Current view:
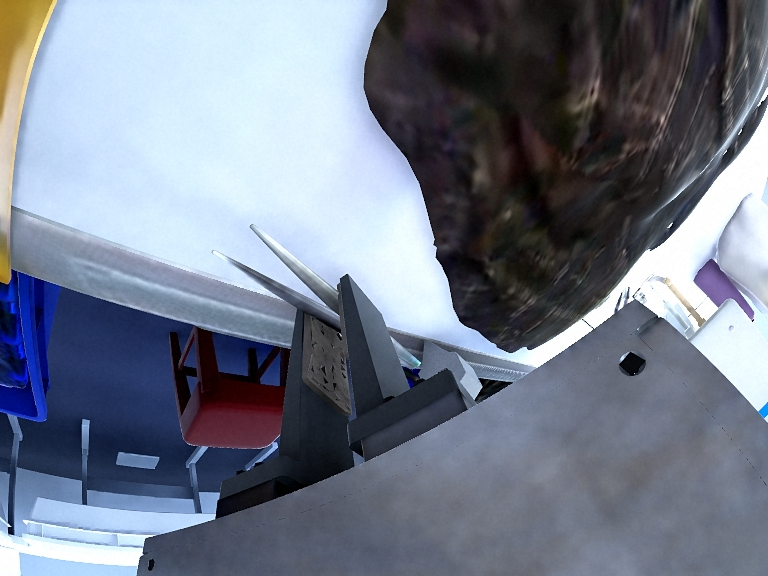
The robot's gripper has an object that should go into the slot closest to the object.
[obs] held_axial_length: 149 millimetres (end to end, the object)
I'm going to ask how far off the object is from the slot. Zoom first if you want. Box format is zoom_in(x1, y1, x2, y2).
zoom_in(370, 320, 470, 420)
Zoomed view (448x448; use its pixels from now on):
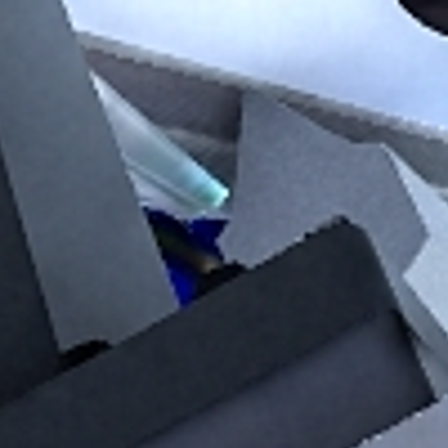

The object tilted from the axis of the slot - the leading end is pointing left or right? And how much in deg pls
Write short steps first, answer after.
Leading end at [206, 207]
20 mm back along its center line: [148, 169]
If it were straight, that would be at [142, 164]
The difference has a component of 5.9 px right
At about 7.16 px/mm, that's 5.9 / 7.16 = 0.8 mm
Its back end leans asin(0.8 / 20) = 2° that way, so its leading end points left
Answer: Left, 2 degrees

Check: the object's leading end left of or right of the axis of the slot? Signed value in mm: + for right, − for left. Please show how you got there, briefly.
Leading end at [206, 207], slot at [319, 238]
Gap along the axis ≈ 24.3 mm
Pushed straight in, it lands at [272, 250]
Its miss has a component of 48.8 px left
Scale that way ≈ 6.29 px/mm
Offset = 48.8 / 6.29 = 7.8 mm
Answer: -7.8
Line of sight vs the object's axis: 26 degrees
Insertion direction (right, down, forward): [0.48, 0.45, 0.75]
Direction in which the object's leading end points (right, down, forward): [0.45, 0.43, 0.79]
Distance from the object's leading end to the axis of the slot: 7.8 mm
